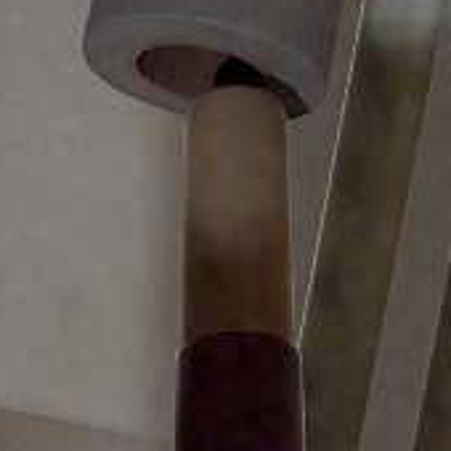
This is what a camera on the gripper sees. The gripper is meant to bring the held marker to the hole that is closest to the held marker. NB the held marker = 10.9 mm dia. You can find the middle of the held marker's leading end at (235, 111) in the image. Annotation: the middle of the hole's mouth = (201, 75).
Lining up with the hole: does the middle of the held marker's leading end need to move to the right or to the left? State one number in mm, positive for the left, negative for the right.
4
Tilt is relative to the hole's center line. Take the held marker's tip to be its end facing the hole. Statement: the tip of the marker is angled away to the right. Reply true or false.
false
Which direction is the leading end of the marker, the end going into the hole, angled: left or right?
left
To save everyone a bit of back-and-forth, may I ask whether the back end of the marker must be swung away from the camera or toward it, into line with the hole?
Away
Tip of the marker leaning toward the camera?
No
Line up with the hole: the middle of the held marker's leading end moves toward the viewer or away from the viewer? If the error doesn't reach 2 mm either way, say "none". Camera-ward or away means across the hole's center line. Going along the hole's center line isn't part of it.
away
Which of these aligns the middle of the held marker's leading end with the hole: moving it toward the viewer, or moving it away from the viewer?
away
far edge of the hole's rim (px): (197, 99)
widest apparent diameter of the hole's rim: 135 px
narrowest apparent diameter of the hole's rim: 52 px
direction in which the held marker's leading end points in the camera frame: [0.03, -0.87, 0.50]
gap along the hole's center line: 4 mm
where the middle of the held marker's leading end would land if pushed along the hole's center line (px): (243, 73)
